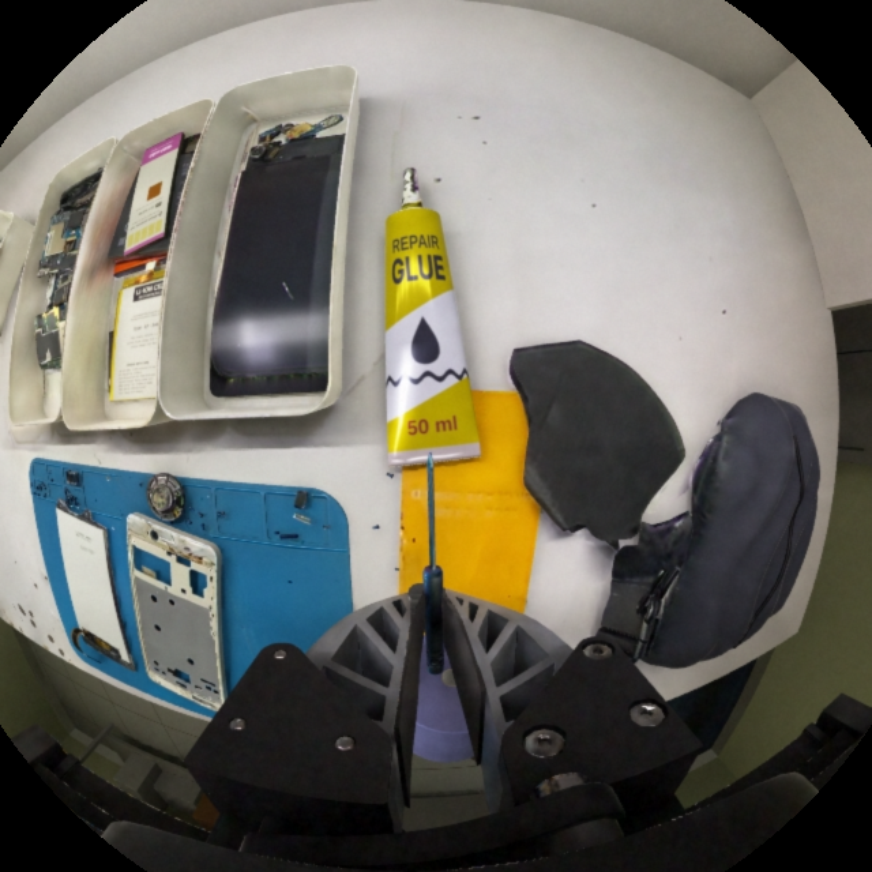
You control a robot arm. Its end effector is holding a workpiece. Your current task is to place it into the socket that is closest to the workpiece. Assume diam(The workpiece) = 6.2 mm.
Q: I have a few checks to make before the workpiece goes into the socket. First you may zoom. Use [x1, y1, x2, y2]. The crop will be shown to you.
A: [380, 600, 520, 740]
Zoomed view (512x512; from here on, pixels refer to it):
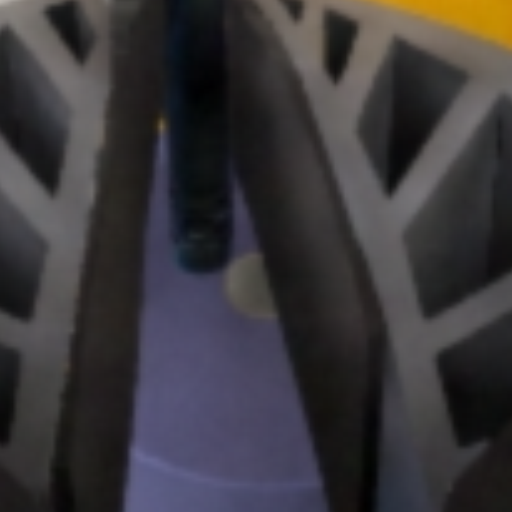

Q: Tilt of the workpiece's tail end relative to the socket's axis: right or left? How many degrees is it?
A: 5° left

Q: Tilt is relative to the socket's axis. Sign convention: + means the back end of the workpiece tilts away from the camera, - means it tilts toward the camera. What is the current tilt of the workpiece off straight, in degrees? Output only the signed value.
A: +10

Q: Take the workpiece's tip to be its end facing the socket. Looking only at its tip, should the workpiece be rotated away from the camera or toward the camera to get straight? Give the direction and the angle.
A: Away from the camera, 10°

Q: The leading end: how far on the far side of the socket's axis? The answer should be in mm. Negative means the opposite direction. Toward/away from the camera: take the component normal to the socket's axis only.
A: -3

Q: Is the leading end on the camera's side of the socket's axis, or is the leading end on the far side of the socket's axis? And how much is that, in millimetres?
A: 3 mm to the camera's side

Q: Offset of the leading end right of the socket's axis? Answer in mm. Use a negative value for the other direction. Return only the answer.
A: -7

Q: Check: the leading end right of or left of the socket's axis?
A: left

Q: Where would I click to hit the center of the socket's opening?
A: (264, 285)

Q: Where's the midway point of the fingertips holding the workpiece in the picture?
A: (196, 57)

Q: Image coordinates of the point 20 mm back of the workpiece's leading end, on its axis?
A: (198, 113)

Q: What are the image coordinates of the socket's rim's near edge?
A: (260, 313)

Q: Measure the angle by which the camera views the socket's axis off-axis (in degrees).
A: 32

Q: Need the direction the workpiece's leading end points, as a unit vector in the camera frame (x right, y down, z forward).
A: [0.02, 0.98, 0.17]

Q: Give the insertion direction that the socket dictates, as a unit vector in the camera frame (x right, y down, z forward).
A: [-0.05, 0.94, 0.35]

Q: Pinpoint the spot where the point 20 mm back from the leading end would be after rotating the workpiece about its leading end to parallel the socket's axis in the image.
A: (213, 141)

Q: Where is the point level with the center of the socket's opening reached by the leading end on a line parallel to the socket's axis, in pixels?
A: (198, 297)
